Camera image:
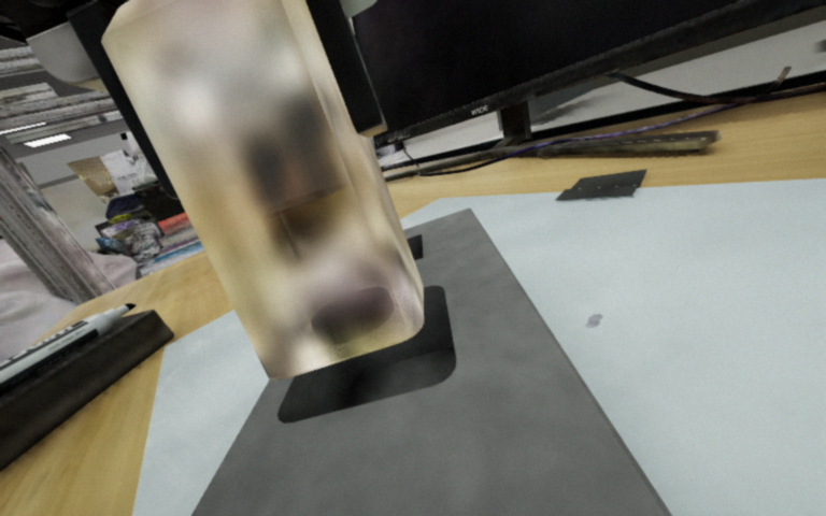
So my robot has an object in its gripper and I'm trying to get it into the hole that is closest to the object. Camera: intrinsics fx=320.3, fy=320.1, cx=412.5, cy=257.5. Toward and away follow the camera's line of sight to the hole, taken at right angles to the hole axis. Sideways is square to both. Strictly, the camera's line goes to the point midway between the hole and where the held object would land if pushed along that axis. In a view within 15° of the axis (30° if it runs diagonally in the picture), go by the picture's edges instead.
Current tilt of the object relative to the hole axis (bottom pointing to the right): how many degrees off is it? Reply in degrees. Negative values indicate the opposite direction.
-3
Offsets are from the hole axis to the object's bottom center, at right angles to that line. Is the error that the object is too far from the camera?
Yes
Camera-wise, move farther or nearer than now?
Nearer
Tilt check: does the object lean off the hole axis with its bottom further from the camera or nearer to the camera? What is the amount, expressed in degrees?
9° nearer
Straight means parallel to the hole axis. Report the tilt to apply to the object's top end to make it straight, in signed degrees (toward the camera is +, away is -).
+9°
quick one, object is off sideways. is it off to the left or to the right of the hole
to the left
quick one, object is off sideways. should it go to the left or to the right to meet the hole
to the right
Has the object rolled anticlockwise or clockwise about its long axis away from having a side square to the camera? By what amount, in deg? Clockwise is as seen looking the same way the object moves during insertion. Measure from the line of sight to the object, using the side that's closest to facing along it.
19° clockwise
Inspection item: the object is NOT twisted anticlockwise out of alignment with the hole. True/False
False
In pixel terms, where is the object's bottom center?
(358, 325)
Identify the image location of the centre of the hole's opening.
(373, 340)
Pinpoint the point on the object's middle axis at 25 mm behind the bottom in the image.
(322, 240)
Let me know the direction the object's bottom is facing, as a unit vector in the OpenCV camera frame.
[0.33, 0.92, 0.20]
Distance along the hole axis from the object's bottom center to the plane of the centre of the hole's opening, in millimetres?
4.8 mm
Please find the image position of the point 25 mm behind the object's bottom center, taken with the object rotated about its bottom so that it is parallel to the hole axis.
(318, 244)
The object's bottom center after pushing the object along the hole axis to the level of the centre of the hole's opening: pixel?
(365, 339)
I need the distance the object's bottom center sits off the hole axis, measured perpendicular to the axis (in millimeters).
3.0
